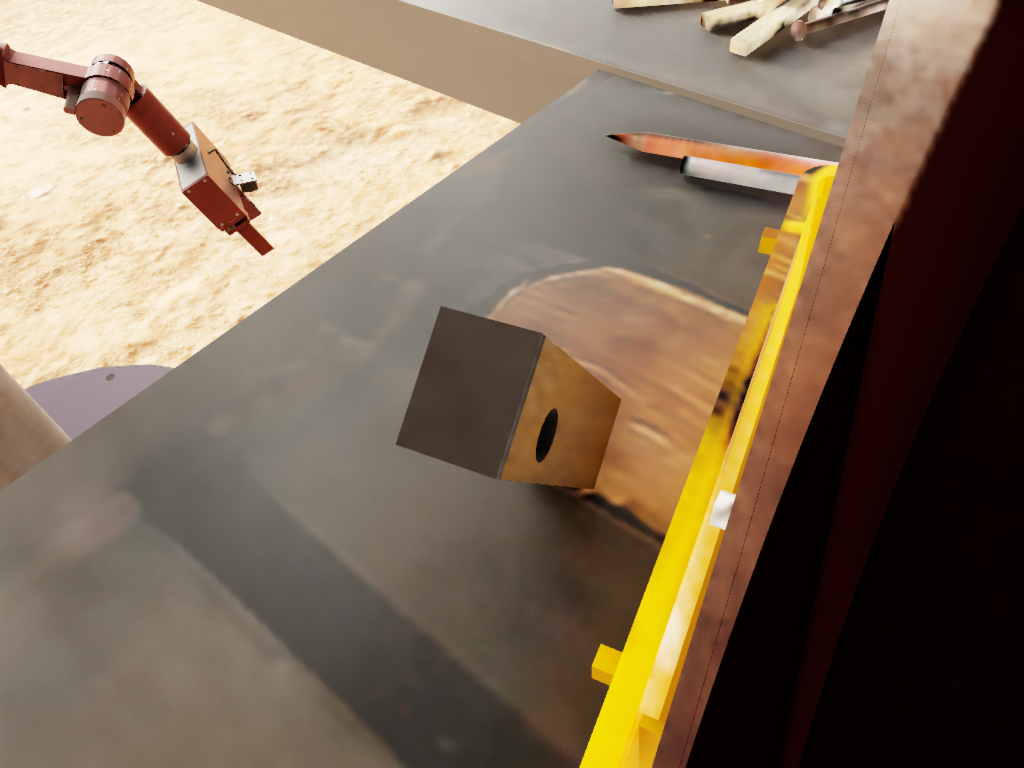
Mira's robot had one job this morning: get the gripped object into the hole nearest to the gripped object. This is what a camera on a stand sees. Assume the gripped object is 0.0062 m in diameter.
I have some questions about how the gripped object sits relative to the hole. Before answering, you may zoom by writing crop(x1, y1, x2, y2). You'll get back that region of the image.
crop(520, 330, 780, 590)
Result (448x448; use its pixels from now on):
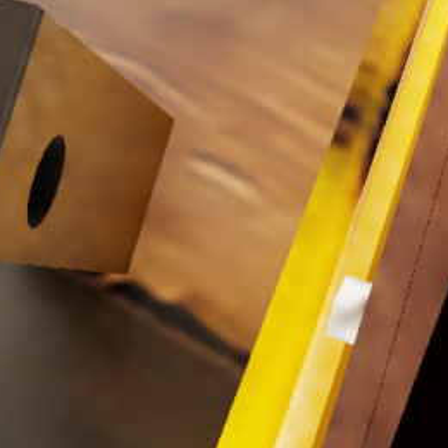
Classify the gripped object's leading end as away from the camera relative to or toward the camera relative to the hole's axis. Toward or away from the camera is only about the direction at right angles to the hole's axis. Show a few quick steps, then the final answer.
Leading end at [333, 303], hole at [46, 181]
Gap along the axis ≈ 30.3 mm
Pushed straight in, it lands at [48, 211]
Its miss has a component of 10.2 px away from the camera
Scale that way ≈ 2.54 px/mm
Offset = 10.2 / 2.54 = 4.0 mm
Answer: away
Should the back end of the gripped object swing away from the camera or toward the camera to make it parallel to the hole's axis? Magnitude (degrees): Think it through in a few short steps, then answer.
If it were straight, the gripped object would be seen about 88° from end-on
It's seen about 91° from end-on
Its back end leans 91 - 88 = 3° away from the camera, so its leading end points toward the camera
Answer: toward, 3°
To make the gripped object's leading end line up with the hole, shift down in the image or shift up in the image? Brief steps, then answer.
Leading end at [333, 303], hole at [46, 181]
Gap along the axis ≈ 30.3 mm
Pushed straight in, it lands at [48, 211]
Its miss has a component of 27.5 px down in the image
Scale that way ≈ 9.63 px/mm
Offset = 27.5 / 9.63 = 2.9 mm
Answer: up
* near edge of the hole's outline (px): [33, 177]
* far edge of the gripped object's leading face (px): [333, 303]
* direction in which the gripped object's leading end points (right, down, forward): [-0.91, -0.31, 0.28]
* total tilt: 3°
